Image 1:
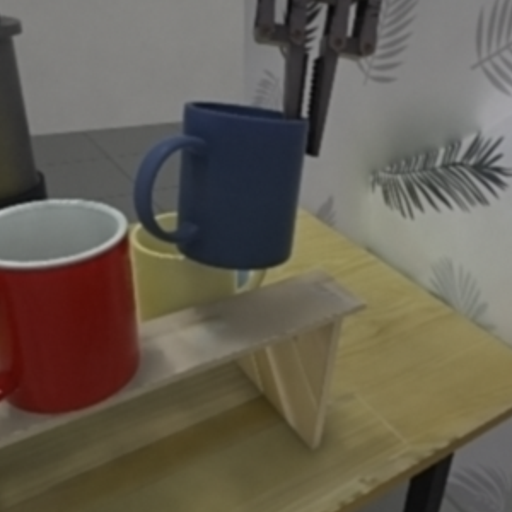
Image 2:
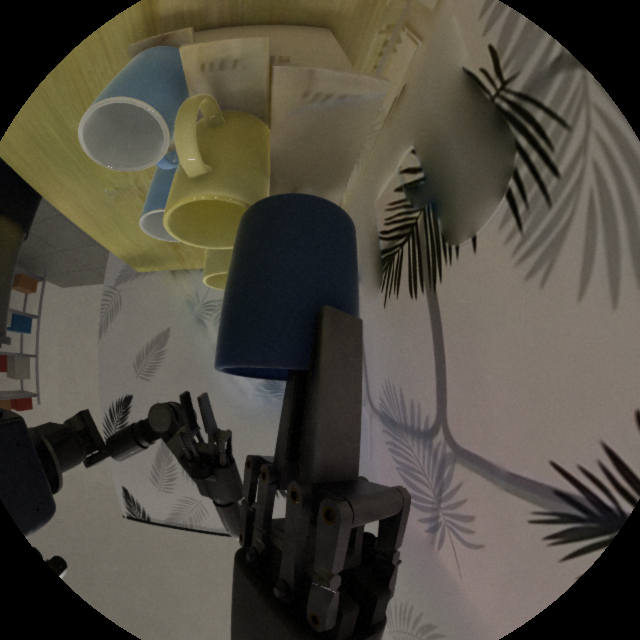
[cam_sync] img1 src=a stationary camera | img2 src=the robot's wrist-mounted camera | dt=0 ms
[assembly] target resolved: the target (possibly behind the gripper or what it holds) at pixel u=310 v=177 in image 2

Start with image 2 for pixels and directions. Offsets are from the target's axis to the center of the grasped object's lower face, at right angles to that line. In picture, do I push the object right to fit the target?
Yes

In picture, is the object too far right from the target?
No

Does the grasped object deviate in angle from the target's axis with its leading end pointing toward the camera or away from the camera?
Away

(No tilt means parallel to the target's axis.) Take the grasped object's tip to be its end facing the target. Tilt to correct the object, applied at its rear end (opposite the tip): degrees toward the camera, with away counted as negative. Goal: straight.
-9°

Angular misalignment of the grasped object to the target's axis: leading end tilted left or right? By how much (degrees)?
Right, 4°
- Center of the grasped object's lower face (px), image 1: (234, 250)
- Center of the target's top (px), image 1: (241, 318)
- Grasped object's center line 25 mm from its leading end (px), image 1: (237, 216)
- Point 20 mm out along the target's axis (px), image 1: (241, 295)
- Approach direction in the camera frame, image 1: [-0.08, 0.89, 0.45]
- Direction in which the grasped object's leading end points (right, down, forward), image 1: [-0.14, 0.94, 0.30]
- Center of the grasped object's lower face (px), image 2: (297, 232)
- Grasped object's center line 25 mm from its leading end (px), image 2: (294, 262)
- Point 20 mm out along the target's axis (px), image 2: (311, 197)
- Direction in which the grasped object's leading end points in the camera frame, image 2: [0.03, -0.95, 0.31]
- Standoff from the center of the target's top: 50.8 mm
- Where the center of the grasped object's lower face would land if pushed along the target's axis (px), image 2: (297, 177)
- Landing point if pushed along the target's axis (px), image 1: (234, 311)

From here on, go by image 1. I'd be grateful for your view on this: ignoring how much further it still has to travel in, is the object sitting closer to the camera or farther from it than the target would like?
farther

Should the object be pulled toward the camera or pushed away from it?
pulled
